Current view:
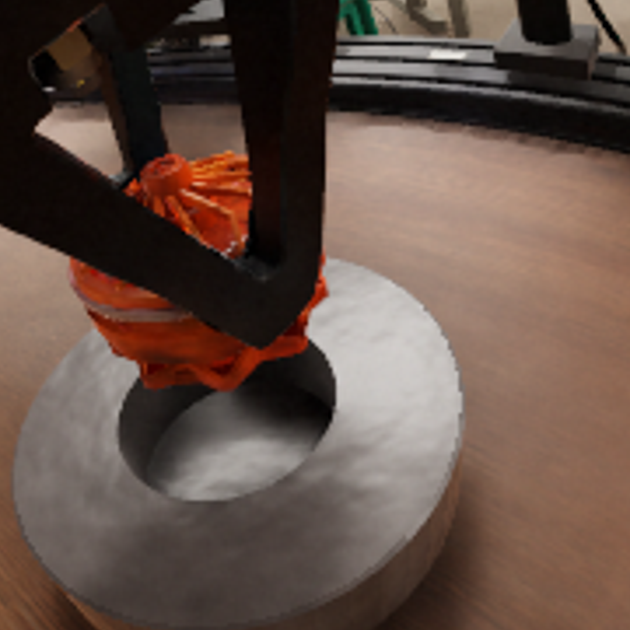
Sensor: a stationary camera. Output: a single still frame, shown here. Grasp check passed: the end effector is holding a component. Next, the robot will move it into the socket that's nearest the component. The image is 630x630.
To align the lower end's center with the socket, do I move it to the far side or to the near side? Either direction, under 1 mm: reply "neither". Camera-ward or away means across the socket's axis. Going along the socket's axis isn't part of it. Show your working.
Lower end at [217, 311], socket at [223, 402]
Gap along the axis ≈ 19.3 mm
Pushed straight in, it lands at [239, 372]
Its miss has a component of 22.5 px to the far side
Scale that way ≈ 3.04 px/mm
Offset = 22.5 / 3.04 = 7.4 mm
Answer: near side
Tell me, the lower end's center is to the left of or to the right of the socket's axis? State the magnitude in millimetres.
right, 5.8 mm
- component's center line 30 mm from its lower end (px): [173, 193]
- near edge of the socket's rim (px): [251, 492]
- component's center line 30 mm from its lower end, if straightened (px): [171, 195]
